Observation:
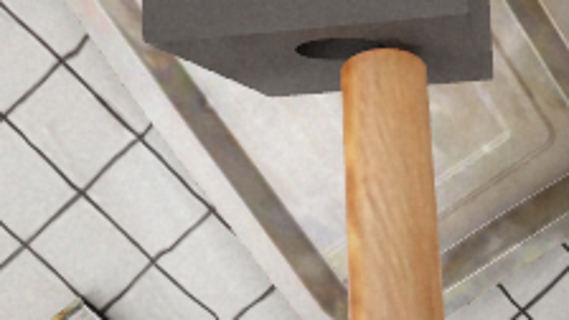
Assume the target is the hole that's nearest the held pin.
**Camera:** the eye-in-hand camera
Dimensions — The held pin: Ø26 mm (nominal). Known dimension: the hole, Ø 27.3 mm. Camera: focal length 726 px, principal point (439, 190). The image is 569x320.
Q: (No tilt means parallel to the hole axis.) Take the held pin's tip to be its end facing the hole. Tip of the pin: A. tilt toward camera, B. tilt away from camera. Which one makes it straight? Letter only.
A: A

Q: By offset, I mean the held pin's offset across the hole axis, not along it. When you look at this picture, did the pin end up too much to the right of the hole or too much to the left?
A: right
